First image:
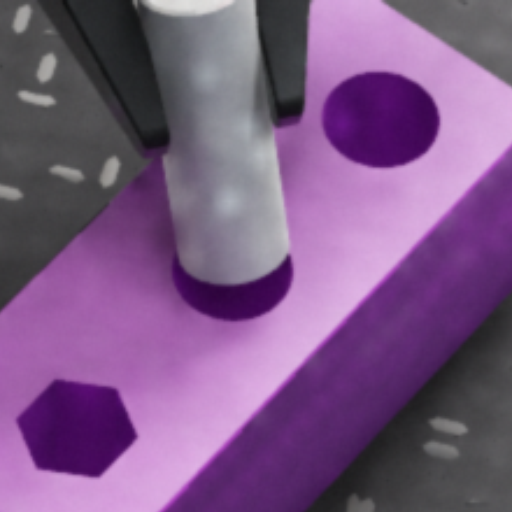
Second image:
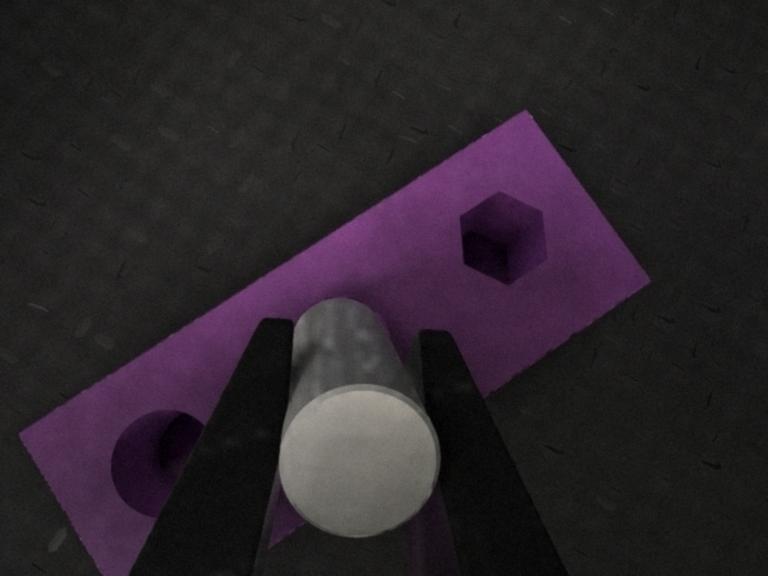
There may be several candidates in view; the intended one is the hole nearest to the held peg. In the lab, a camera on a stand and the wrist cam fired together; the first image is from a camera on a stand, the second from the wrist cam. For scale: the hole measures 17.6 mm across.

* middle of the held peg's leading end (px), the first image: [234, 251]
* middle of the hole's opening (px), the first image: [232, 270]
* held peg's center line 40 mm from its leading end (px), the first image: [200, 30]
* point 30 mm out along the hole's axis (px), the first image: [240, 151]
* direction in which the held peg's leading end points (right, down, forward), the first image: [0.08, 0.76, 0.65]
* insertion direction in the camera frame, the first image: [-0.09, 0.54, 0.84]
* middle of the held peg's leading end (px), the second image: [339, 344]
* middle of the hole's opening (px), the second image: [340, 346]
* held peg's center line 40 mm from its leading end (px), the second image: [355, 431]
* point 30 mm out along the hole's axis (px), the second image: [337, 327]
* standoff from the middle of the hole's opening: 4.6 mm
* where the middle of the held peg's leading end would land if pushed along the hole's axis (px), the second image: [339, 346]
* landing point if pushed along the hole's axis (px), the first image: [233, 269]

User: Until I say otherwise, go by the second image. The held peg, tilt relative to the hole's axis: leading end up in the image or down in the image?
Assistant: up

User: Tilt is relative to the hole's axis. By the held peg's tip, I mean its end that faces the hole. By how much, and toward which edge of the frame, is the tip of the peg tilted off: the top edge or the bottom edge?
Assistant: 18° toward the top edge

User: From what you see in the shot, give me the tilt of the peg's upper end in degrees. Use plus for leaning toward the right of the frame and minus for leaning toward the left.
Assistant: 3°

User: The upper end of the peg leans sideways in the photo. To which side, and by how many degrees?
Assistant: Right, 3°
